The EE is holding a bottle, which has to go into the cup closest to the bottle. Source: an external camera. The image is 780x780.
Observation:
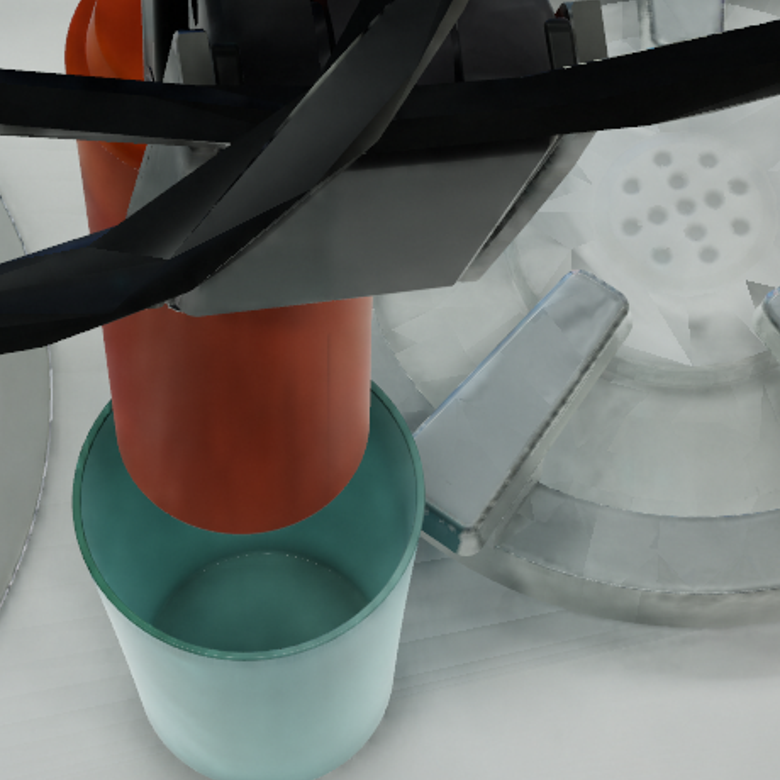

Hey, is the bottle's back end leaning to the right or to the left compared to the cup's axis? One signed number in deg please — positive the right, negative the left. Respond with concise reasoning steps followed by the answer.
Leading end at (242, 427)
20 mm back along its center line: (238, 349)
If it were straight, that would be at (236, 361)
The difference has a component of 3.3 px to the right
At about 7.83 px/mm, that's 3.3 / 7.83 = 0.4 mm
Its back end leans asin(0.4 / 20) = 1° that way, so its leading end points to the left
Answer: +1
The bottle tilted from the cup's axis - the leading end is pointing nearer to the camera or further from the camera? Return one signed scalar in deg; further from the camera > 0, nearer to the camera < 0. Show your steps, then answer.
If it were straight, the bottle would be seen about 25° from end-on
It's seen about 30° from end-on
Its back end leans 30 - 25 = 5° further from the camera, so its leading end points nearer to the camera
Answer: -5
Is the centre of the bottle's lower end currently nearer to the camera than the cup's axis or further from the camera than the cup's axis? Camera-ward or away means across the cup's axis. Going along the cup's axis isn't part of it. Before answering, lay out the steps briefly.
Leading end at (242, 427), cup at (248, 493)
Gap along the axis ≈ 4.0 mm
Pushed straight in, it lands at (244, 439)
Its miss has a component of 54.2 px further from the camera
Scale that way ≈ 6.82 px/mm
Offset = 54.2 / 6.82 = 7.9 mm
Answer: further
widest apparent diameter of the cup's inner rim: 337 px
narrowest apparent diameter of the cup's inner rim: 306 px
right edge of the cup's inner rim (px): (416, 477)
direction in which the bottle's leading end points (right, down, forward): [0.03, 0.51, 0.86]
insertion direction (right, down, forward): [0.04, 0.44, 0.90]
